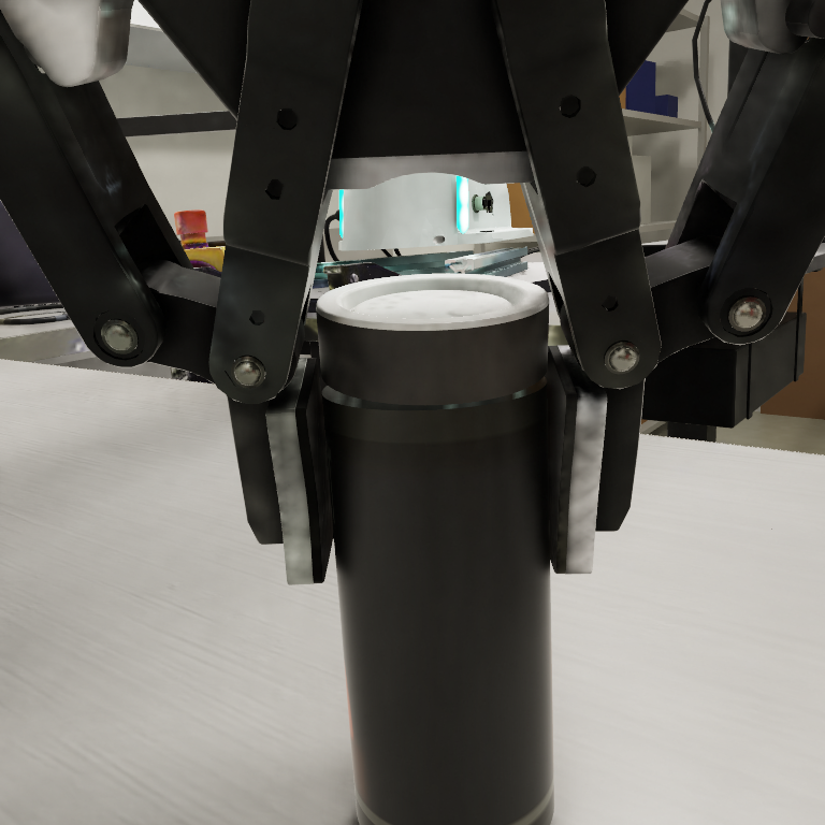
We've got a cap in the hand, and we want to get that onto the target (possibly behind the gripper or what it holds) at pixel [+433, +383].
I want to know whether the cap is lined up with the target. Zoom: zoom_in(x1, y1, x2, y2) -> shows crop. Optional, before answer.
zoom_in(240, 210, 600, 570)
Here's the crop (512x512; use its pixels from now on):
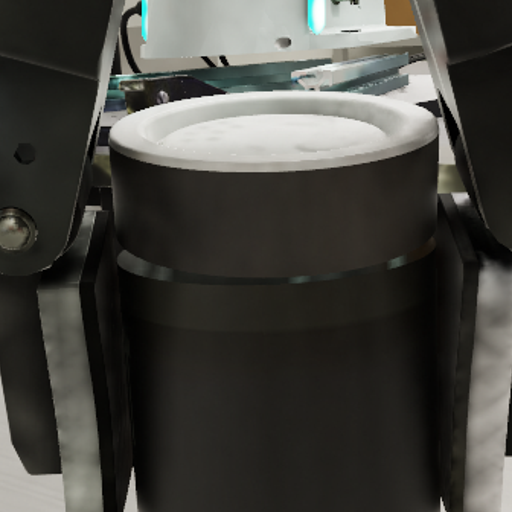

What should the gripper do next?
Tilt the cap's rear end 7° further from the camera, pivoting on its leading end. Move the cap 1 mm nearer to the camera. Then slide it straight on.
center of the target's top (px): (275, 247)
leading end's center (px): (275, 222)
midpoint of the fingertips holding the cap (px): (282, 491)
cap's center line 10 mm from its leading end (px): (273, 145)
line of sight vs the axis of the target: 78°
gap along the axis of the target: 3 mm
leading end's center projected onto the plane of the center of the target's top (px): (276, 246)
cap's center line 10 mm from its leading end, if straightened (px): (271, 144)
